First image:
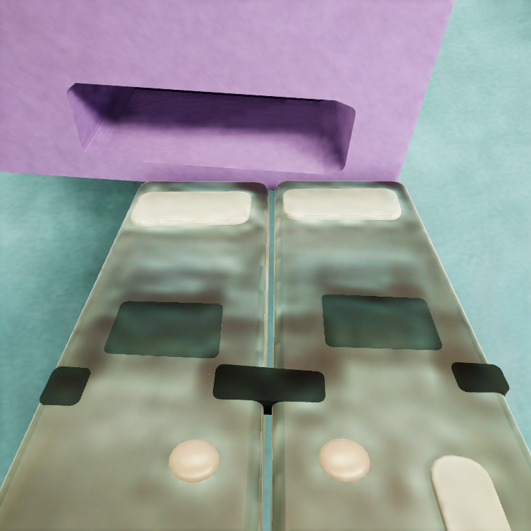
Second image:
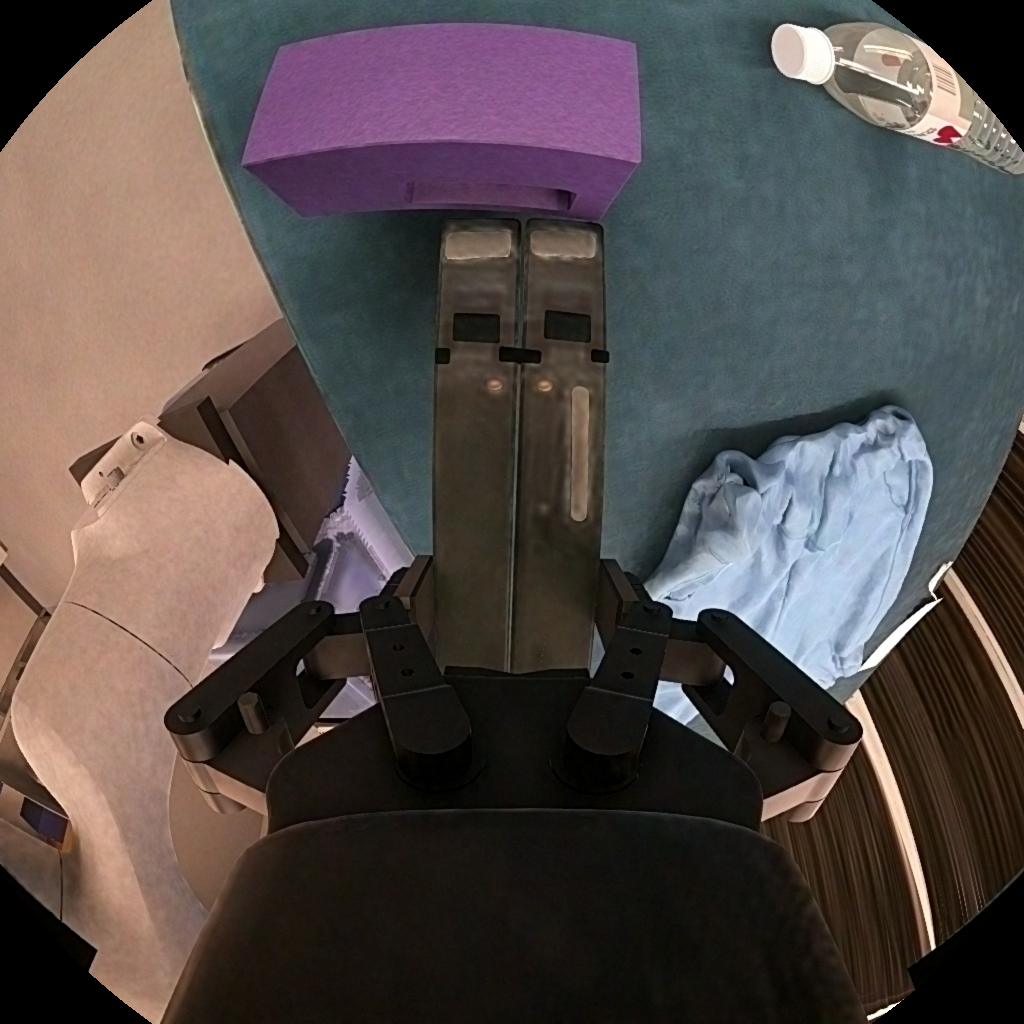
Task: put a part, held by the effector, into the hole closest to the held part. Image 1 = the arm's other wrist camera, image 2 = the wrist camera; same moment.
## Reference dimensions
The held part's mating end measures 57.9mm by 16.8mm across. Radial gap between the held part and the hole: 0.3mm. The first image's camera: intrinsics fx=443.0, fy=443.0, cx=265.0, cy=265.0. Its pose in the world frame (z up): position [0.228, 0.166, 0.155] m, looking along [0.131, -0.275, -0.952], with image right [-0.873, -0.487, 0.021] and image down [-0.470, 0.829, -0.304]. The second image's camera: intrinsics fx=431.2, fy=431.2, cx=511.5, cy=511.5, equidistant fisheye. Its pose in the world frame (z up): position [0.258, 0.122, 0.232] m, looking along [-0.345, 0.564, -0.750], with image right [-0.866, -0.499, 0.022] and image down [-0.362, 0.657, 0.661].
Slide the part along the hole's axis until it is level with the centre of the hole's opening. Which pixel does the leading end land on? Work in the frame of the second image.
[523, 213]
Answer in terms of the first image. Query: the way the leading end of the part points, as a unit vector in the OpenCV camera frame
[0.02, -0.64, 0.77]
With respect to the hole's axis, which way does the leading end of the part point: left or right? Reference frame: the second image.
left
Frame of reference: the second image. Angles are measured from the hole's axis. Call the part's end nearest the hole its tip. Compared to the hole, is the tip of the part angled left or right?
Left.
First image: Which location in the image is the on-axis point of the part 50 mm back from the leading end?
[267, 395]
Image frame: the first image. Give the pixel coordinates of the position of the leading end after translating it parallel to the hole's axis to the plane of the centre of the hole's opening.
[272, 193]
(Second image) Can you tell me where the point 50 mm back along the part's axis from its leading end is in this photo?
[519, 350]
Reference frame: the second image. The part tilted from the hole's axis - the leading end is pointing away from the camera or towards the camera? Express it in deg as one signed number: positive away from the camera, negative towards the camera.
6.9
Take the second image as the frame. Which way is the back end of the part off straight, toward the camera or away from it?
Toward the camera, by 6.9°.
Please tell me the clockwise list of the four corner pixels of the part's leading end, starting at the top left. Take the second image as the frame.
[443, 215], [602, 221], [595, 239], [449, 234]
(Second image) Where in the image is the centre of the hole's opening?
[487, 194]
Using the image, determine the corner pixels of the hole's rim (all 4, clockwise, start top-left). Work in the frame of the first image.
[63, 82], [358, 101], [343, 175], [85, 158]
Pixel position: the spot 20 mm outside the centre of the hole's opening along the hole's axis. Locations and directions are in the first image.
[197, 188]
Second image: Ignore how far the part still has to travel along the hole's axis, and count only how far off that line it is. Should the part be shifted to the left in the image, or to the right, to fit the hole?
It should be shifted to the left.
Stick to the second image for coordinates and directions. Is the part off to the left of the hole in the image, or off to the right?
It's off to the right.
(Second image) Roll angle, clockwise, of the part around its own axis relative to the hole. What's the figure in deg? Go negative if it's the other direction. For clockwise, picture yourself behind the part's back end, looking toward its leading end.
-3.5
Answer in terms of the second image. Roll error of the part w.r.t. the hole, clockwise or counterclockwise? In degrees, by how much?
counterclockwise, 3.5°
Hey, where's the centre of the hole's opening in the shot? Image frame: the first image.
[212, 132]
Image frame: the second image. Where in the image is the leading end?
[523, 225]
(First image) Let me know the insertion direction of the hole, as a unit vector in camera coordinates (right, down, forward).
[0.05, -0.72, 0.69]
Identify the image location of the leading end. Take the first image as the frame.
[271, 206]
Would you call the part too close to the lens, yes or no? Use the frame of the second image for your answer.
No
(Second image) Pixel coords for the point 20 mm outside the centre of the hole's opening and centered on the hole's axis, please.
[482, 245]
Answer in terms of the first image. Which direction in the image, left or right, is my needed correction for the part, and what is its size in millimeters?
Left, 15 mm
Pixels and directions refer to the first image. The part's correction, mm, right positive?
-15 mm
